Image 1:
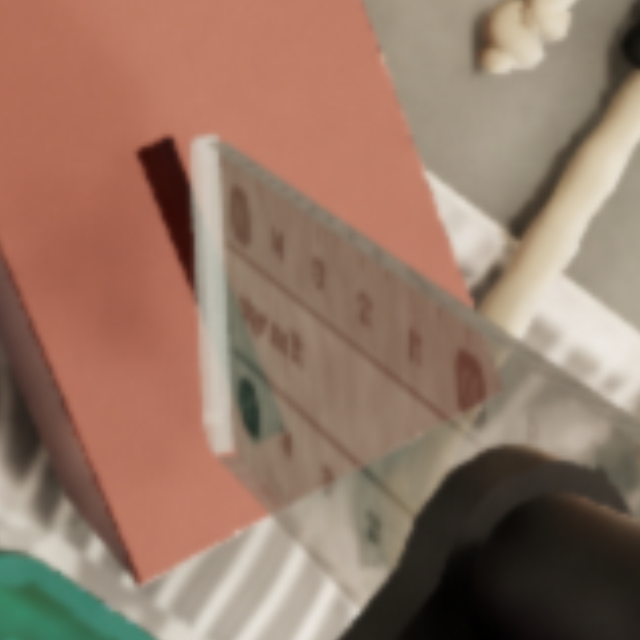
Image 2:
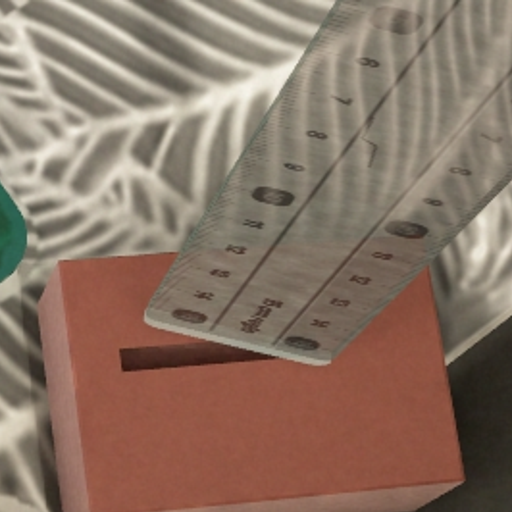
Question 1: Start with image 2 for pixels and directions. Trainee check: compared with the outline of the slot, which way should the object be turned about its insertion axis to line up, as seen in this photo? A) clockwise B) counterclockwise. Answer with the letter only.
B
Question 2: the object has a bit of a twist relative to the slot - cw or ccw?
cw
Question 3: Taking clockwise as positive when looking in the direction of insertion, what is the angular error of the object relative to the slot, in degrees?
19°
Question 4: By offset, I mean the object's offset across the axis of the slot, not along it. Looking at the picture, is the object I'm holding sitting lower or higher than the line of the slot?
higher
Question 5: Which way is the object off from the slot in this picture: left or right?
right
